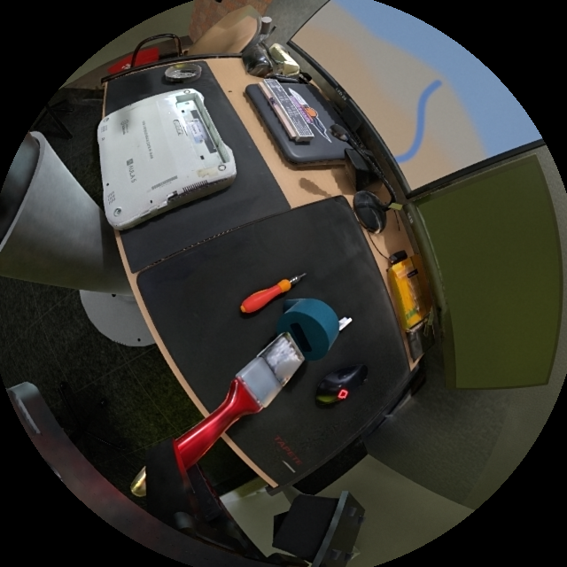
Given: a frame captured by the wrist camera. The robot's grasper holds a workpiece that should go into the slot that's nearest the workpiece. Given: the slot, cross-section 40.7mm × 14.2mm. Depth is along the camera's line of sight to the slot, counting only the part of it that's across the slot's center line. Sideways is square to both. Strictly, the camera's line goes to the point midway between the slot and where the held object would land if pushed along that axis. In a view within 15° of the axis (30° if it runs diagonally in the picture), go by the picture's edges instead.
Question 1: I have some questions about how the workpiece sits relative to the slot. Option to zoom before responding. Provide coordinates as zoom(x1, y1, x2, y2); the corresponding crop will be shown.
zoom(190, 310, 350, 470)
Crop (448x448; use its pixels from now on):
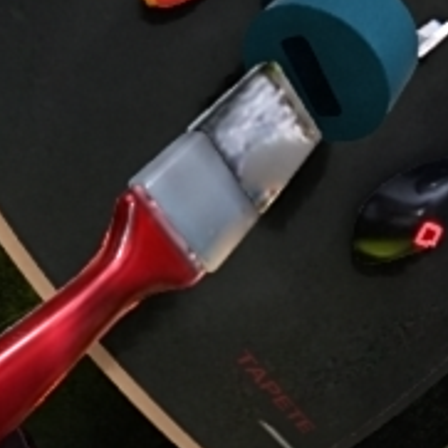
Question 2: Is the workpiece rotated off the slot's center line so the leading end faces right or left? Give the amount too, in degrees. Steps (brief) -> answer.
Leading end at [292, 100]
50 mm back along its center line: [215, 182]
If it were straight, that would be at [214, 184]
The difference has a component of 0.0 px left
At about 3.11 px/mm, that's 0.0 / 3.11 = 0.0 mm
Its rear end leans asin(0.0 / 50) = 0° that way
Answer: 0°
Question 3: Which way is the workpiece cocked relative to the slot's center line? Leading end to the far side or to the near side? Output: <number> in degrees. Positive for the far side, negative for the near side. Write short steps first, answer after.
If it were straight, the workpiece would be seen about 48° from end-on
It's seen about 47° from end-on
Its rear end leans 48 - 47 = 1° to the near side, so its leading end points to the far side
Answer: 1
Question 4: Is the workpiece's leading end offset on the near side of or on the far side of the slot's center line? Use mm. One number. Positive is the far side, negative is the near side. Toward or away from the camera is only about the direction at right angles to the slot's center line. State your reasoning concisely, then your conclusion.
Leading end at [292, 100], slot at [311, 78]
Gap along the axis ≈ 25.0 mm
Pushed straight in, it lands at [322, 65]
Its miss has a component of 16.7 px to the near side
Scale that way ≈ 1.71 px/mm
Offset = 16.7 / 1.71 = 9.8 mm
Answer: -9.8
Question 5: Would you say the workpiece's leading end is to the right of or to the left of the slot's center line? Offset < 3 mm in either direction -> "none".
none
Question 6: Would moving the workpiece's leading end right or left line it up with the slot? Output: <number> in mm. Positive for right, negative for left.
0.0
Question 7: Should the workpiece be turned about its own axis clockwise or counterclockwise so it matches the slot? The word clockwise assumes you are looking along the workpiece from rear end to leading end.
clockwise
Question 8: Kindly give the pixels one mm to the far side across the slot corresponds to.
1.7
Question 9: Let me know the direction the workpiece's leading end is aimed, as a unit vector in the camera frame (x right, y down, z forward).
[0.52, -0.32, 0.79]
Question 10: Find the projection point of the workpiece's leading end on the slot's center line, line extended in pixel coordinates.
[281, 112]
